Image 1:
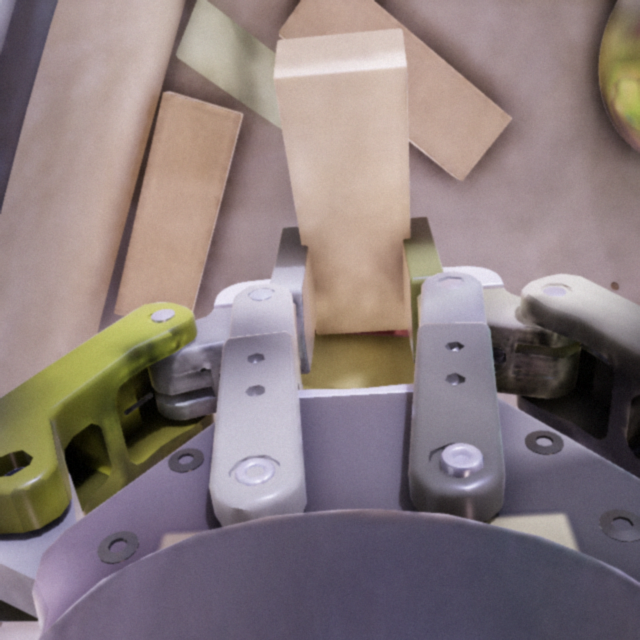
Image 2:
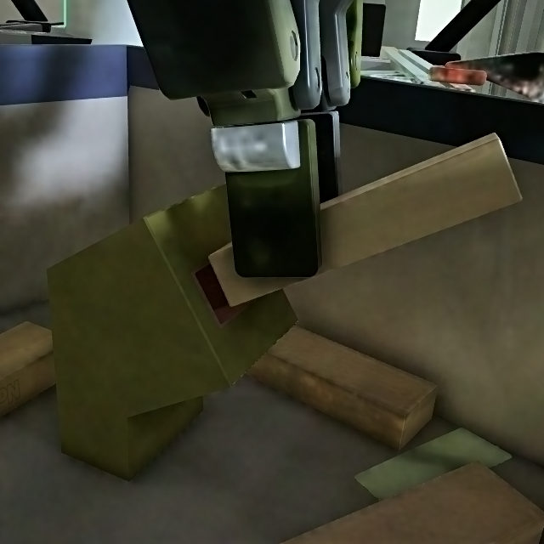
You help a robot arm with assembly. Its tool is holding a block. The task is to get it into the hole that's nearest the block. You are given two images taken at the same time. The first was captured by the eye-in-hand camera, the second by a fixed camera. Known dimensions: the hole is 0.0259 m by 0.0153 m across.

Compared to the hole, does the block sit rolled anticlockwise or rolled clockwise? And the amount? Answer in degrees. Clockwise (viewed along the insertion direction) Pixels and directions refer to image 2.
1° clockwise

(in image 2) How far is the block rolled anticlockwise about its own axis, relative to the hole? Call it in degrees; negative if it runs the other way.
-1

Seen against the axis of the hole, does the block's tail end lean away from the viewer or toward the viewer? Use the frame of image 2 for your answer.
away

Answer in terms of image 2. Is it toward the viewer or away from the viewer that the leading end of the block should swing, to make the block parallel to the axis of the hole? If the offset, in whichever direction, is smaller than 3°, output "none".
away

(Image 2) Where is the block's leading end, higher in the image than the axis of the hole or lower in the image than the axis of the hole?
higher

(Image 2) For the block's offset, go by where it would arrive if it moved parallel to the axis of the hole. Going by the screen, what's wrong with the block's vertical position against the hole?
It's high
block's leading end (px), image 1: [363, 312]
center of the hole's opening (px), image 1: [361, 310]
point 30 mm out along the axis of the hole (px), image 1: [378, 232]
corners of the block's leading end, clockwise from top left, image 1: [317, 295], [408, 289], [412, 330], [316, 335]
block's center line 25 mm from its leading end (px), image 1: [357, 243]
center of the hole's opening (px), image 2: [231, 282]
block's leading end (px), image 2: [234, 270]
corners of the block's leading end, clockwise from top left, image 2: [206, 256], [239, 236], [259, 282], [229, 307]
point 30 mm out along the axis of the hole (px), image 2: [320, 246]
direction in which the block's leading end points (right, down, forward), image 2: [-0.87, 0.33, 0.36]
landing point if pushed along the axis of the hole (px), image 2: [227, 273]
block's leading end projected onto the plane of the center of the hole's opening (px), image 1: [362, 318]
